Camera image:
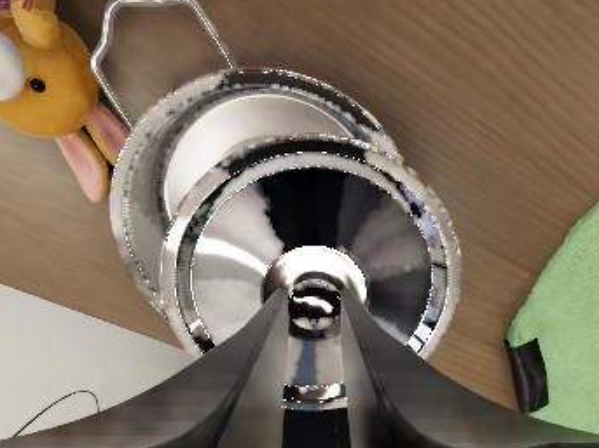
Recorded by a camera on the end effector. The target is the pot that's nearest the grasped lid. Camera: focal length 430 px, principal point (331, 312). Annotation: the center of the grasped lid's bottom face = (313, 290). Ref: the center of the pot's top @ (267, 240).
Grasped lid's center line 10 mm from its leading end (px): (314, 303)
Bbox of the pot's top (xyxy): [108, 67, 417, 358]
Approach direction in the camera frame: [-0.05, -0.54, 0.84]
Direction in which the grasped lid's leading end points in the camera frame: [-0.06, -0.47, 0.88]
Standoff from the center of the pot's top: 7.4 mm
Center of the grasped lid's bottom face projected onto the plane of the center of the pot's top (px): (313, 280)
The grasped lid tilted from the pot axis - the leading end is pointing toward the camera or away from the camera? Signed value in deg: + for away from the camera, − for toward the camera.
+5
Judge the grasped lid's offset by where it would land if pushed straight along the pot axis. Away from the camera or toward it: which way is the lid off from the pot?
away
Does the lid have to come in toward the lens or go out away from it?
in
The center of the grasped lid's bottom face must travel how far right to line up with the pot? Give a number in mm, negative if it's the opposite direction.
-16.4
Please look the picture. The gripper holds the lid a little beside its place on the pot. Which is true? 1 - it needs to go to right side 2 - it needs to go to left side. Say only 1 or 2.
2
